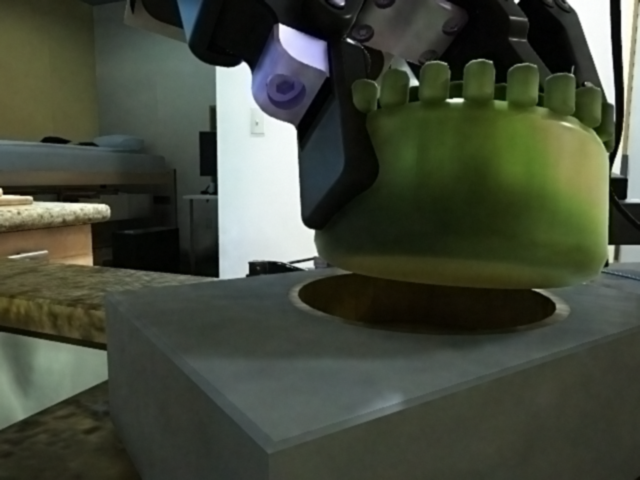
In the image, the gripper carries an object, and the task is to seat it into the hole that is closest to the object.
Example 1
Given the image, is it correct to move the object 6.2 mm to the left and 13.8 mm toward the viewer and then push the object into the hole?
Not yet. That move goes the wrong way. Tilt the object's back end 16.8° toward the viewer, pivoting on its lower end. Move the object 6.2 mm to the left and 13.8 mm away from the viewer. Then slide it straight in.
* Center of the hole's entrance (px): (420, 293)
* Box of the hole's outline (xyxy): [298, 271, 555, 330]
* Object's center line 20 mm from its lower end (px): (454, 188)
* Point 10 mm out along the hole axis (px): (422, 254)
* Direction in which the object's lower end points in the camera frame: [-0.10, 0.98, -0.15]
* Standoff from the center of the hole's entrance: 7.6 mm
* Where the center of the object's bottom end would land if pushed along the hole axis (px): (447, 308)
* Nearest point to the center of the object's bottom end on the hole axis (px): (421, 263)
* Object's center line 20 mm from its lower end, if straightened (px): (452, 184)
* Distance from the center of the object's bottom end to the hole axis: 15.1 mm
